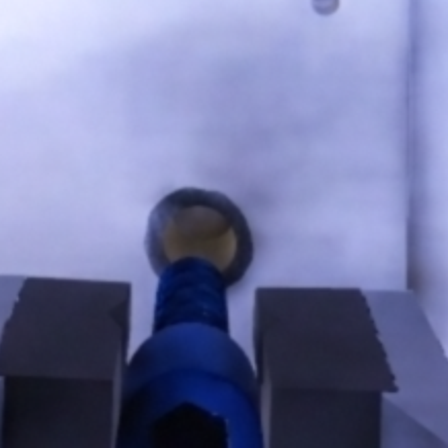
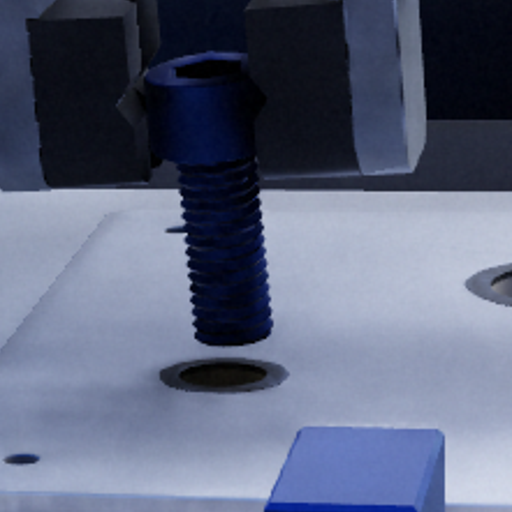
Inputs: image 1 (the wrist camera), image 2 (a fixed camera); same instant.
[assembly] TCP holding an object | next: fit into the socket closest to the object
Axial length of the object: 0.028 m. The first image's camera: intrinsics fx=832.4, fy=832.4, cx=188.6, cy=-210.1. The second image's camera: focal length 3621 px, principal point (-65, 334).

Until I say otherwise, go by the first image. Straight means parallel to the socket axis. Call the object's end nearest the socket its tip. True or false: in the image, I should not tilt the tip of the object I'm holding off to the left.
True

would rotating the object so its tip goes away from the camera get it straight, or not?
no

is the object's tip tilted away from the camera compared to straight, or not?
yes

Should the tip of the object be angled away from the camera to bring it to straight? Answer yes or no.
no

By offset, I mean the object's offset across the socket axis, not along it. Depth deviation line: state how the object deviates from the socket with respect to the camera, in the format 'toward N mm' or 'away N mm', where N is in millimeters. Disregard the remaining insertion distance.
away 4.0 mm

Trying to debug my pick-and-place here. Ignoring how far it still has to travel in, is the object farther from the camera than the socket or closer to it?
Farther
